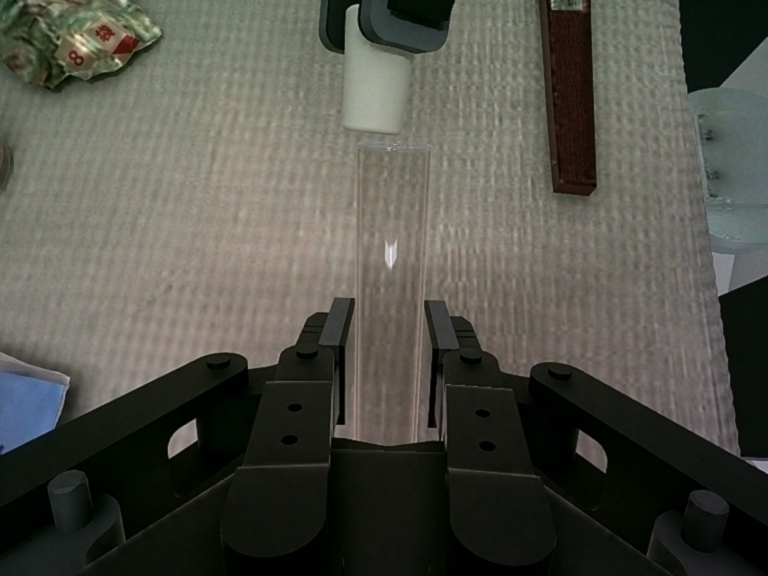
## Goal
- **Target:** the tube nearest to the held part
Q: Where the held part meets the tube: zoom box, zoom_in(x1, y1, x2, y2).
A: zoom_in(270, 20, 460, 210)
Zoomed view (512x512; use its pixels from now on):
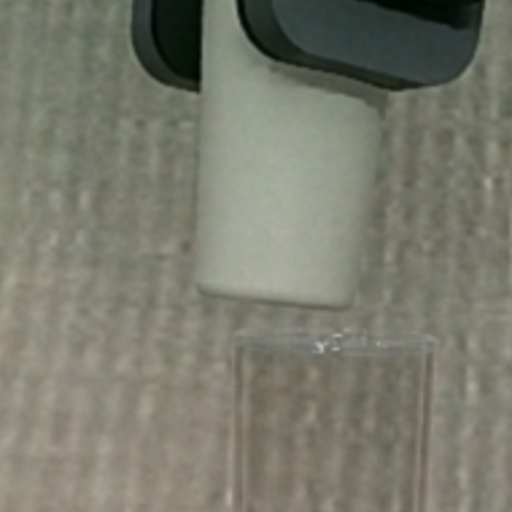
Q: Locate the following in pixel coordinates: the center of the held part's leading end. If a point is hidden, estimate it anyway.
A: [273, 304]
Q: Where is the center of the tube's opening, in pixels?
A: [335, 334]
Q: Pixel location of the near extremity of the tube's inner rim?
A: [337, 340]
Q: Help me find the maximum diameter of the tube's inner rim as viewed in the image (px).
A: 180 px
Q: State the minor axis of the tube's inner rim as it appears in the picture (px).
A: 12 px
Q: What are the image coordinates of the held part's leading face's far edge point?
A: [274, 306]
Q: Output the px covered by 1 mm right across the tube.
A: 10.2
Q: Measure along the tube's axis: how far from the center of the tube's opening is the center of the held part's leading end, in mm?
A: 2.3 mm
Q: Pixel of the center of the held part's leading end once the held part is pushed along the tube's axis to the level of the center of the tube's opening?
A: [273, 328]
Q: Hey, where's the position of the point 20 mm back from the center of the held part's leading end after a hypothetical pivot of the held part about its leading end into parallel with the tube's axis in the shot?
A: [277, 89]
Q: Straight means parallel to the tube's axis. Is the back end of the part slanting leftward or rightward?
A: It slants rightward.
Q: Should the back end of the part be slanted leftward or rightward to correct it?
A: It should be slanted leftward.
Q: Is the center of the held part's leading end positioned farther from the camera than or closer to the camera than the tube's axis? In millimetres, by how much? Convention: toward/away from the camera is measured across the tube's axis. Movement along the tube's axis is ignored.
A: Can't tell exactly from this view: somewhere between 1.0 mm farther and 17.0 mm farther. I'd look again from closer, or from another side.
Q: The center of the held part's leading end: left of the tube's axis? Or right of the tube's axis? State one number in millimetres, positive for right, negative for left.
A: -6.2
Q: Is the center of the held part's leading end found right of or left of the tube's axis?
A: Left
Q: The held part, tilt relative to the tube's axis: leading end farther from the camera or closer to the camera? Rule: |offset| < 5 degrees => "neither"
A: neither
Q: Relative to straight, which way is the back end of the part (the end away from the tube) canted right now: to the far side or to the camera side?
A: Far side
